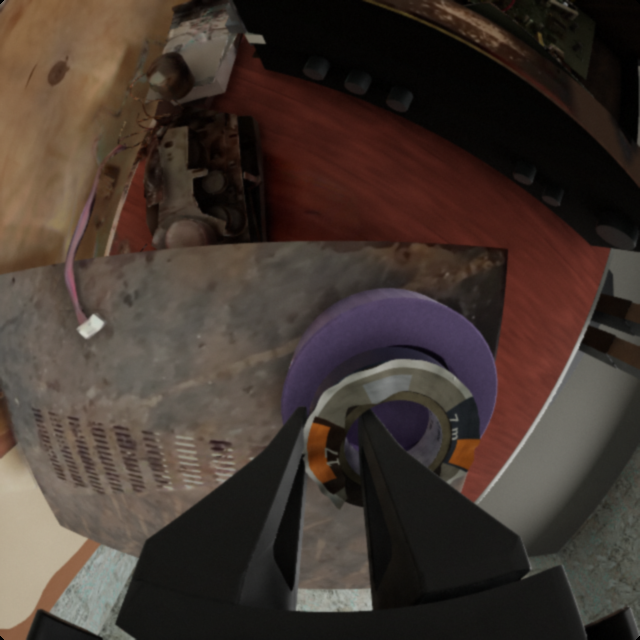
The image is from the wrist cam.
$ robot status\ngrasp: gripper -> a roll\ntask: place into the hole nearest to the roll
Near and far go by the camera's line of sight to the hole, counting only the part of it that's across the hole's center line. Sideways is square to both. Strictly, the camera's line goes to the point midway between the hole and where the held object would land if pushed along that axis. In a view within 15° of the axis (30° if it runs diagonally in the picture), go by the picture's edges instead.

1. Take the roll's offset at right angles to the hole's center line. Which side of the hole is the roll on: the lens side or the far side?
the lens side

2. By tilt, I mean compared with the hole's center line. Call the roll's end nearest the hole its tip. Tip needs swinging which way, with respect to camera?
Toward the camera.

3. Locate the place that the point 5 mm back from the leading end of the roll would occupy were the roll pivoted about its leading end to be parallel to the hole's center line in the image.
(389, 429)

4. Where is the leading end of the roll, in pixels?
(386, 422)

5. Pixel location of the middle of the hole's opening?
(396, 412)

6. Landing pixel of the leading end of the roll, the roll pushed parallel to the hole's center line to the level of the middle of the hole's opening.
(380, 403)

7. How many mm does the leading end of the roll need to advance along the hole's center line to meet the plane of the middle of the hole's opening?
15.6 mm

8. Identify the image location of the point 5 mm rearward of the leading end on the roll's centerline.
(388, 428)
